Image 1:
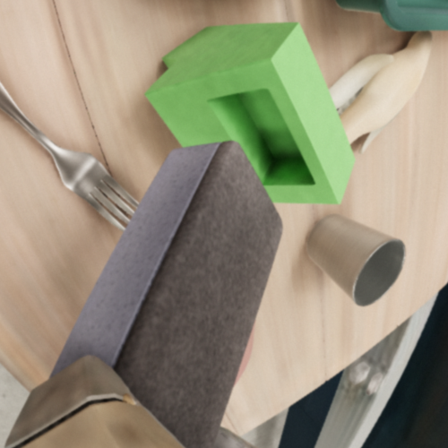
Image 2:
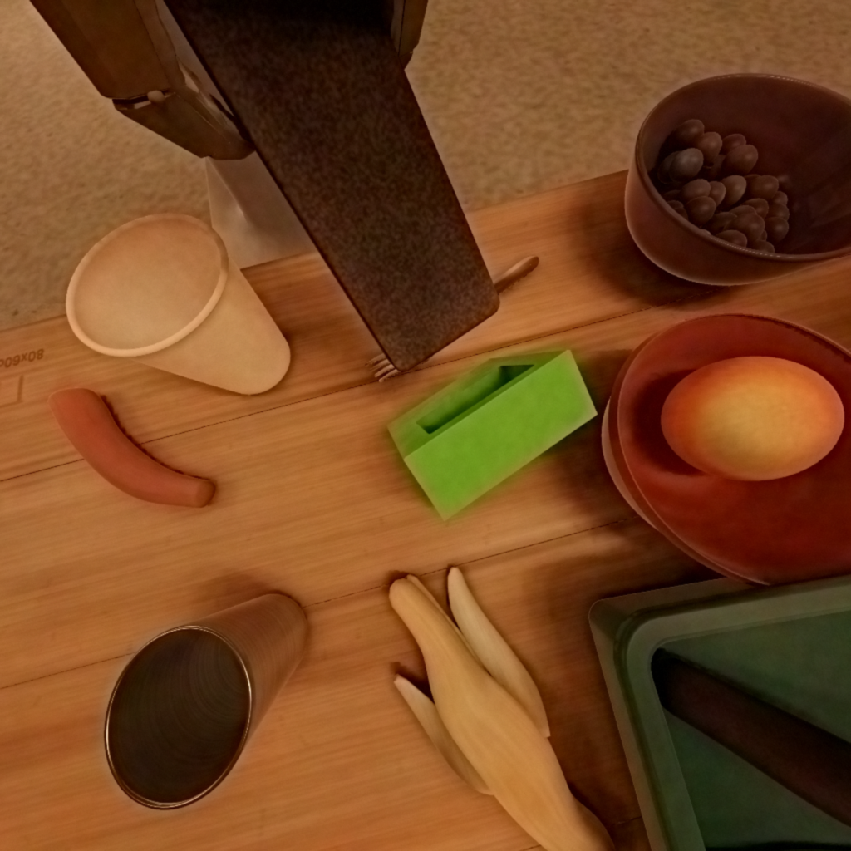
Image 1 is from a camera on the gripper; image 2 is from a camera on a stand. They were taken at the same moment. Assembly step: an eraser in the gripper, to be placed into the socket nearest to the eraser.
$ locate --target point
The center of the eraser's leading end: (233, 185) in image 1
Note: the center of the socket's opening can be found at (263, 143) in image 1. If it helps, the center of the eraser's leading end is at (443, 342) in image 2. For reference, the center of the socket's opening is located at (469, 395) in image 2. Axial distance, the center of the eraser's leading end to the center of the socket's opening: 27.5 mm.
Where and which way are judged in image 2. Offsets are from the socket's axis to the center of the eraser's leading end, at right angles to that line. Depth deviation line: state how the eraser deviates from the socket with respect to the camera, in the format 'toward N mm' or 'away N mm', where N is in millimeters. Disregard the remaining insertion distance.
away 1.5 mm

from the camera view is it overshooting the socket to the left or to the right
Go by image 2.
to the right

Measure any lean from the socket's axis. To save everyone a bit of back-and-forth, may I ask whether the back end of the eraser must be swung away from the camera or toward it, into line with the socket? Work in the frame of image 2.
Away

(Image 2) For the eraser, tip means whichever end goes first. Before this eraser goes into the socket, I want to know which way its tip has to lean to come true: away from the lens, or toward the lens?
Toward the lens

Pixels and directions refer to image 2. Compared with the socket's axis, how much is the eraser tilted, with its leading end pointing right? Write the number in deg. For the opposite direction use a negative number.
-1

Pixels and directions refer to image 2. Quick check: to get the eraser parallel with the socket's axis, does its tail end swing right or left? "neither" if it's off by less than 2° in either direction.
neither

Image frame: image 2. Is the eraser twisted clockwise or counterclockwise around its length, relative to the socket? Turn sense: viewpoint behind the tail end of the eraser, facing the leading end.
clockwise
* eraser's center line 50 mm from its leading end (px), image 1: (186, 296)
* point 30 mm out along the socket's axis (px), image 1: (234, 193)
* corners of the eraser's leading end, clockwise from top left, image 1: (176, 146), (239, 137), (284, 221), (229, 222)
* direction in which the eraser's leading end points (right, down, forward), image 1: [0.29, -0.77, 0.57]
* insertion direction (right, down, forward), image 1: [0.40, -0.76, 0.51]
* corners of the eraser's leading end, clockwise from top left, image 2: (394, 366), (475, 314), (501, 312), (403, 375)
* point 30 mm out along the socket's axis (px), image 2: (438, 338)
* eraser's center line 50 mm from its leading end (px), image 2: (381, 226)
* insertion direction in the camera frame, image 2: [0.51, 0.82, 0.26]
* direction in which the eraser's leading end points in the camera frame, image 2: [0.49, 0.78, 0.39]
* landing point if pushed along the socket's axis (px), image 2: (471, 393)
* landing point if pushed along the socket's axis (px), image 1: (260, 140)
